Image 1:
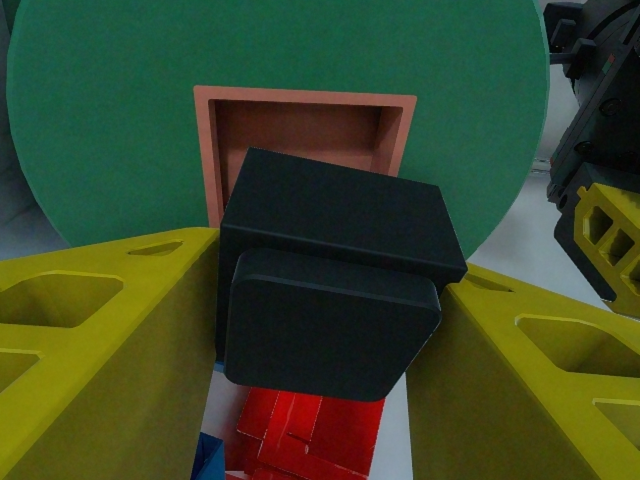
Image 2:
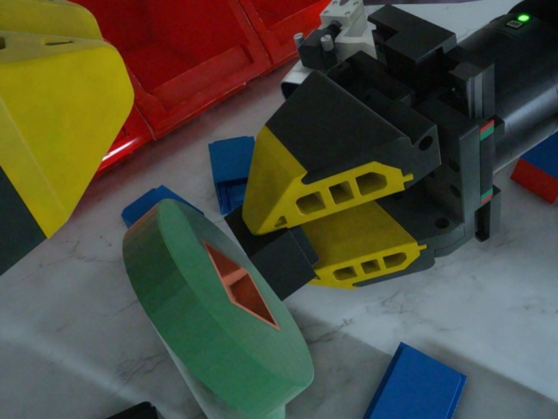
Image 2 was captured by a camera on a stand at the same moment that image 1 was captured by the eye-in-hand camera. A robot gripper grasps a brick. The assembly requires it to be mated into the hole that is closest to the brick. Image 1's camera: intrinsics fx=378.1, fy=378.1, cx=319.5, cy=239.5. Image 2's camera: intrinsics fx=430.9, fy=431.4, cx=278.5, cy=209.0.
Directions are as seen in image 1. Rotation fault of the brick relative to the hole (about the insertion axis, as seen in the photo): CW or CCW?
CW
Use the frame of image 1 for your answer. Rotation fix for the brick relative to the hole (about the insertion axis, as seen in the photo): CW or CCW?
CCW
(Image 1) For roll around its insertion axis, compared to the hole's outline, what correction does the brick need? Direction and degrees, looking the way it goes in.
Counterclockwise 7°
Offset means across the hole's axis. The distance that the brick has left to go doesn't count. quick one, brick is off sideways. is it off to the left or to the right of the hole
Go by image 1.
to the right
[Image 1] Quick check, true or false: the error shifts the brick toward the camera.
False
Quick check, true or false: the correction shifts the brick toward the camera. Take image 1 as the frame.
True
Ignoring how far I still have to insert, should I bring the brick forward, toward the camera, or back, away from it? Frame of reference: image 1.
I should bring it forward.
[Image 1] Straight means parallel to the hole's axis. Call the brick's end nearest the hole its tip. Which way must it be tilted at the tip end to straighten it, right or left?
left
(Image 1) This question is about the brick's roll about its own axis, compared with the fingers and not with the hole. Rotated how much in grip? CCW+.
-8°
